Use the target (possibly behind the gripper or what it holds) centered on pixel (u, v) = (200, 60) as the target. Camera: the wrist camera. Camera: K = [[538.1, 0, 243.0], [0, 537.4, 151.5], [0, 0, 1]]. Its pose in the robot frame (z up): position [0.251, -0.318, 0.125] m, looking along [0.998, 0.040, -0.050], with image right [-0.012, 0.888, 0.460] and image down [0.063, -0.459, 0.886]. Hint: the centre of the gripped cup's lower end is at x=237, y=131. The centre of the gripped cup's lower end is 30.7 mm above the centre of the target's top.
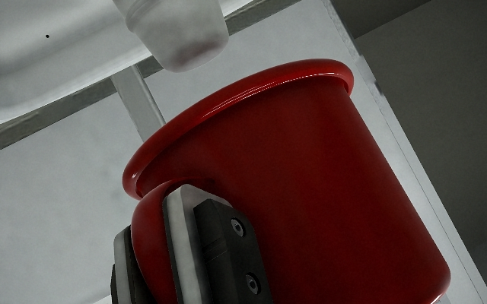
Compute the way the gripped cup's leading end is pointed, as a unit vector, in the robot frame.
[0.23, 0.01, -0.97]
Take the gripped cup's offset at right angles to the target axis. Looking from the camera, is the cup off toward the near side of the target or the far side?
Near side
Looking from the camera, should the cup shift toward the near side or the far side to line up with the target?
Far side
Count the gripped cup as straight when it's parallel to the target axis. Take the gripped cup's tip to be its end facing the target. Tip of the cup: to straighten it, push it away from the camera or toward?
Toward
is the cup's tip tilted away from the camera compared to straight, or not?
yes
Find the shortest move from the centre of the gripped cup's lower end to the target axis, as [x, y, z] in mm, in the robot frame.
[3.4, 0.3, 0.0]
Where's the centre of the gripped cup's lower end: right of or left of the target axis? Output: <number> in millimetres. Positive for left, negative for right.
0.1
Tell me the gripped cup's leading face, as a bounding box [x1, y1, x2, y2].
[121, 54, 346, 191]
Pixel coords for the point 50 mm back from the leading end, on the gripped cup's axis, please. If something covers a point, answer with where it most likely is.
x=301, y=253
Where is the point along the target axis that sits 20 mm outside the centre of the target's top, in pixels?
x=224, y=106
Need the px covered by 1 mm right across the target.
2.6
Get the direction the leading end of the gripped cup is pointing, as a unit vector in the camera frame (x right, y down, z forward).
[-0.44, -0.85, 0.27]
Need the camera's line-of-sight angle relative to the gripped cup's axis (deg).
71.8 deg
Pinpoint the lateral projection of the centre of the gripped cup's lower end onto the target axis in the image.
x=238, y=131
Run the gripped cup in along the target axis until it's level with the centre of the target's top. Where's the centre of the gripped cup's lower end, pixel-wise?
x=199, y=58
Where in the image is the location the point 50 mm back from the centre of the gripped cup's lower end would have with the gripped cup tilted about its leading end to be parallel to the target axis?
x=300, y=252
